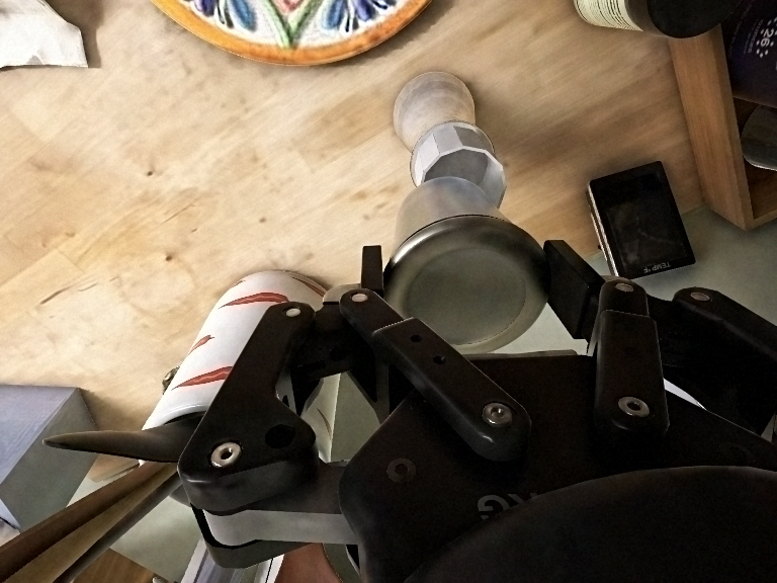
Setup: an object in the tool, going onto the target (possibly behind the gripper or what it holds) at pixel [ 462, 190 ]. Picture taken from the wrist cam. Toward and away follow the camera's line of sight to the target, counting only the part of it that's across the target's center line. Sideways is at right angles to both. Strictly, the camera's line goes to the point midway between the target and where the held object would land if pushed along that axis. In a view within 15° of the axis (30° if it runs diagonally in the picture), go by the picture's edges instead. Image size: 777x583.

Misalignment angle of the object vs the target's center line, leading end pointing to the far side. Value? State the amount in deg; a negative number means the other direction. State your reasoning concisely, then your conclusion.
Leading end at (444, 223)
50 mm back along its center line: (460, 280)
If it were straight, that would be at (457, 276)
The difference has a component of 5.5 px to the far side
At about 2.11 px/mm, that's 5.5 / 2.11 = 2.6 mm
Its tail end leans asin(2.6 / 50) = 3° that way, so its leading end points to the near side
Answer: -3

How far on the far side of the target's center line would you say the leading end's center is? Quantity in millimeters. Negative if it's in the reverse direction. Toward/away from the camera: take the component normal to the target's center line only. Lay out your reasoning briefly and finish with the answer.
Leading end at (444, 223), target at (462, 190)
Gap along the axis ≈ 4.7 mm
Pushed straight on, it lands at (443, 219)
Its miss has a component of 20.8 px to the far side
Scale that way ≈ 1.88 px/mm
Offset = 20.8 / 1.88 = 11.1 mm
Answer: 11.1

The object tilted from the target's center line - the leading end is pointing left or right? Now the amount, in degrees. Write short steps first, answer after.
Leading end at (444, 223)
50 mm back along its center line: (460, 280)
If it were straight, that would be at (457, 276)
The difference has a component of 1.3 px right
At about 2.54 px/mm, that's 1.3 / 2.54 = 0.5 mm
Its tail end leans asin(0.5 / 50) = 1° that way, so its leading end points left
Answer: 1 deg left

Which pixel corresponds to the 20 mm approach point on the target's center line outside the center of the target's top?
(468, 206)

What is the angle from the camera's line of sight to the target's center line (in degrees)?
22

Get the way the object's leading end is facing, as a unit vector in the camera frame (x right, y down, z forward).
[-0.03, -0.59, 0.81]

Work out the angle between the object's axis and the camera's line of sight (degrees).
28
